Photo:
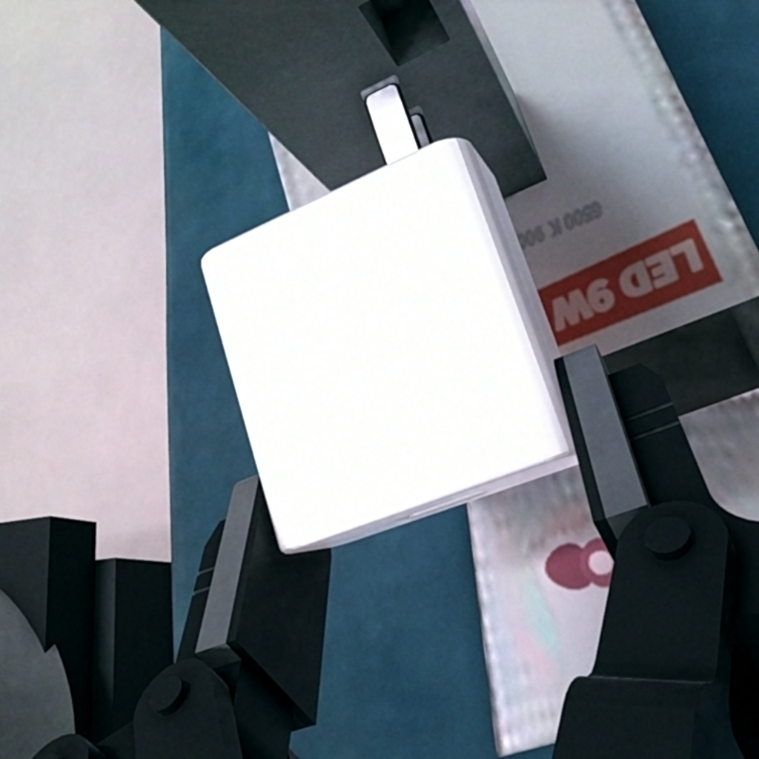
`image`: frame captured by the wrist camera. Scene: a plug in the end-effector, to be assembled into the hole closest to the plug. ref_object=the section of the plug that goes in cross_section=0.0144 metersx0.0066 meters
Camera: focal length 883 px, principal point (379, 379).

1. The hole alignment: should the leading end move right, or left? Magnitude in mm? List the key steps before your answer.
Leading end at (391, 99), hole at (406, 23)
Gap along the axis ≈ 12.4 mm
Pushed straight in, it lands at (373, 43)
Its miss has a component of 37.6 px left
Scale that way ≈ 5.72 px/mm
Offset = 37.6 / 5.72 = 6.6 mm
So: right, 6.6 mm
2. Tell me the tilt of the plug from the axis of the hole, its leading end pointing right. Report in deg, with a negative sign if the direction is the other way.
-1
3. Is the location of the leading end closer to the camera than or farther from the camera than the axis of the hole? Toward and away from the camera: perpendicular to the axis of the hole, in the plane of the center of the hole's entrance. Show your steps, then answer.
Leading end at (391, 99), hole at (406, 23)
Gap along the axis ≈ 12.4 mm
Pushed straight in, it lands at (373, 43)
Its miss has a component of 6.3 px farther from the camera
Scale that way ≈ 3.89 px/mm
Offset = 6.3 / 3.89 = 1.6 mm
So: farther
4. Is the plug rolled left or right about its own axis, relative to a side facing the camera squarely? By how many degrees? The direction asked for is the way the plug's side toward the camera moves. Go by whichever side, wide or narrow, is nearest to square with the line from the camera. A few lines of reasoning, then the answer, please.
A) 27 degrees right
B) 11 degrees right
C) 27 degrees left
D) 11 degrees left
Across its leading end, its midline runs from (374, 107) to (408, 90)
Square to the camera, that would run from (373, 105) to (409, 92)
So it's rolled about 11° left
So: D
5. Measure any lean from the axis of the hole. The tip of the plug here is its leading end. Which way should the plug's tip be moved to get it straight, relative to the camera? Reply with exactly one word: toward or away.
away
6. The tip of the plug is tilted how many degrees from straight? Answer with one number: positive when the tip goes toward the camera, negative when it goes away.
+7°
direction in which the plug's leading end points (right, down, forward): [-0.30, -0.93, 0.23]
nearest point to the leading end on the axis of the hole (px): (425, 79)
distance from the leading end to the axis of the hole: 6.8 mm
